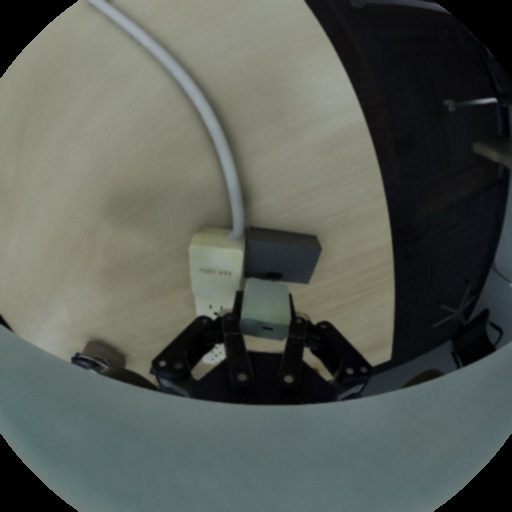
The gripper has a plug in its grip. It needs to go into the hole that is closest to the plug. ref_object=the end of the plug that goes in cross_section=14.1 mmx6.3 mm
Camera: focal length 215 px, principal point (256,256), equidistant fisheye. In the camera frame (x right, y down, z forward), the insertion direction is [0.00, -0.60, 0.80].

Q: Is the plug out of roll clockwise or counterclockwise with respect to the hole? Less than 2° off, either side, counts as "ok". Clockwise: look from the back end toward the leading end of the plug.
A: clockwise
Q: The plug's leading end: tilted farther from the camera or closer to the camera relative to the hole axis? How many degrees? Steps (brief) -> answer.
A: Leading end at (266,279)
50 mm back along its center line: (266,317)
If it were straight, that would be at (268,320)
The difference has a component of 2.8 px closer to the camera
At about 0.72 px/mm, that's 2.8 / 0.72 = 3.9 mm
Its back end leans asin(3.9 / 50) = 4° that way, so its leading end points farther from the camera
Answer: farther, 4°
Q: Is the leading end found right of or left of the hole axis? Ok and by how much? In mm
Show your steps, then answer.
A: Leading end at (266,279), hole at (274,275)
Gap along the axis ≈ 3.0 mm
Pushed straight in, it lands at (266,276)
Its miss has a component of 8.6 px left
Scale that way ≈ 1.02 px/mm
Offset = 8.6 / 1.02 = 8.4 mm
Answer: left, 8.4 mm
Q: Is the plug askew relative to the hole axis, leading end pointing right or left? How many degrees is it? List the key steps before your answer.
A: Leading end at (266,279)
50 mm back along its center line: (266,317)
If it were straight, that would be at (268,320)
The difference has a component of 1.8 px left
At about 1.25 px/mm, that's 1.8 / 1.25 = 1.4 mm
Its back end leans asin(1.4 / 50) = 2° that way, so its leading end points right
Answer: right, 2°
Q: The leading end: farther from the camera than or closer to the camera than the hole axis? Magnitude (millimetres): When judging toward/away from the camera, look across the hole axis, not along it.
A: farther, 1.3 mm
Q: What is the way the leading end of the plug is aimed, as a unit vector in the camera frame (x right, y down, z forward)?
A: [0.04, -0.54, 0.84]
